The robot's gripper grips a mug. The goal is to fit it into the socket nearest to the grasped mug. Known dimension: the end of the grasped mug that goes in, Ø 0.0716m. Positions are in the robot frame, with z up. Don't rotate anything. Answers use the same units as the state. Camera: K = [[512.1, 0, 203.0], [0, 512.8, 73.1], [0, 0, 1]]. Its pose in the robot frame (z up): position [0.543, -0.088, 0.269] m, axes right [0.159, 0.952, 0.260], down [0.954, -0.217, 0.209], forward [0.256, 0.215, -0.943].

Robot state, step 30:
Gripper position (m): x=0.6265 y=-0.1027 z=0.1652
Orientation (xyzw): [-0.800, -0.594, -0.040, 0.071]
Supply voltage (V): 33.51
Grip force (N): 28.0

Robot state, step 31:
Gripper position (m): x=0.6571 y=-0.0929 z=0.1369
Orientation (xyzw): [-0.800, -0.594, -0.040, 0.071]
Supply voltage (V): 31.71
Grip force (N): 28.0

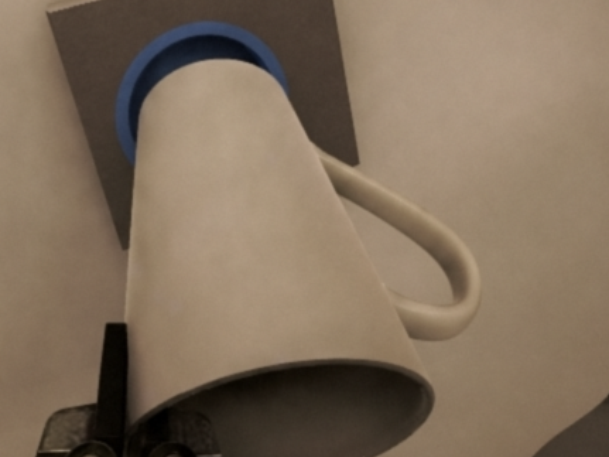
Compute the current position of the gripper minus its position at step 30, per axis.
x=0.0306 y=0.0098 z=-0.0283
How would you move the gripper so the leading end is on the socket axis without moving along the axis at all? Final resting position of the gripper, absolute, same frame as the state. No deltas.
x=0.6571 y=-0.0929 z=0.1369
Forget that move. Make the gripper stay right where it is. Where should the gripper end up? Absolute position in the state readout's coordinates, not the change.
x=0.6571 y=-0.0929 z=0.1369
